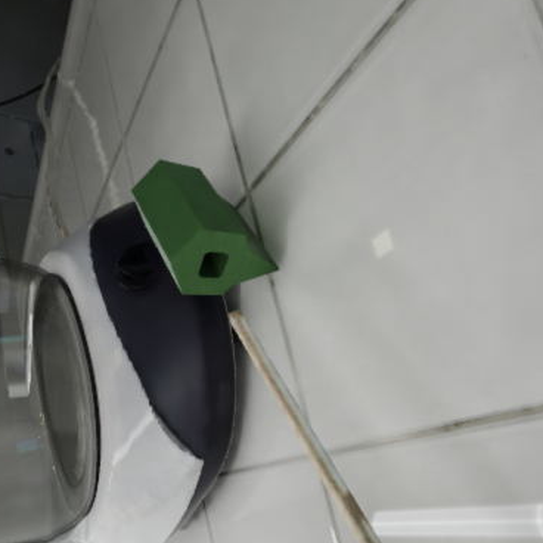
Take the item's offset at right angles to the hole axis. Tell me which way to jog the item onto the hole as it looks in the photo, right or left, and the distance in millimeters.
Right, 2.5 millimeters
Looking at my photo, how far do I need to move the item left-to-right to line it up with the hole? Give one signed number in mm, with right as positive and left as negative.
+2.5 mm
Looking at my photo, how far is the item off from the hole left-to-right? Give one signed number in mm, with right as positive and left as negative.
-2.5 mm
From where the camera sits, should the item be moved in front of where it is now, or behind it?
behind
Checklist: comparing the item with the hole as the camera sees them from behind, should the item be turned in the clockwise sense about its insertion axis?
Yes
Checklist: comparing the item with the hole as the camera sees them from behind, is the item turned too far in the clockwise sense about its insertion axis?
No
